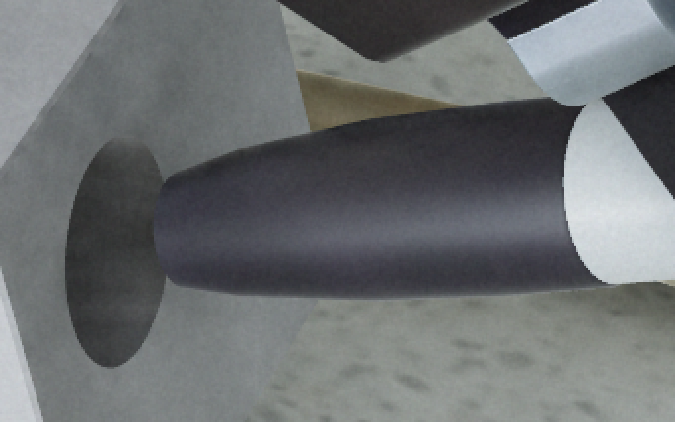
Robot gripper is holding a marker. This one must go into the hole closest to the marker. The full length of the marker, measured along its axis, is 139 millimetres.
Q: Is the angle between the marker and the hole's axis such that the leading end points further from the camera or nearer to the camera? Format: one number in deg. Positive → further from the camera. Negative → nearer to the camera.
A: 6

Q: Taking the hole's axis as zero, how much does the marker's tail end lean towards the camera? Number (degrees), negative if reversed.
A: 6

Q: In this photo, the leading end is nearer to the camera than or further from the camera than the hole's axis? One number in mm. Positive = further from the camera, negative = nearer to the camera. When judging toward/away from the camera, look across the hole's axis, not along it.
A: -3.5

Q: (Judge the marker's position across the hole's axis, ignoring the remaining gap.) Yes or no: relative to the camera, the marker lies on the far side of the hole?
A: No

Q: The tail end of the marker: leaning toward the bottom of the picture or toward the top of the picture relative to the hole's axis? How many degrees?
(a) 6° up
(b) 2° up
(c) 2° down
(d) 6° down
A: a
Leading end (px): (182, 229)
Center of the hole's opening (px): (118, 251)
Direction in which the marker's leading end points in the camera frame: [-0.87, 0.08, 0.48]
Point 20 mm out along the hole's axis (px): (286, 255)
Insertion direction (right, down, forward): [-0.92, -0.03, 0.39]

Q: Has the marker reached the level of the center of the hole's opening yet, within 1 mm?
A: No
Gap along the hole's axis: 9.2 mm
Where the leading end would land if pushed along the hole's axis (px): (105, 227)
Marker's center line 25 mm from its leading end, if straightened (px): (397, 235)
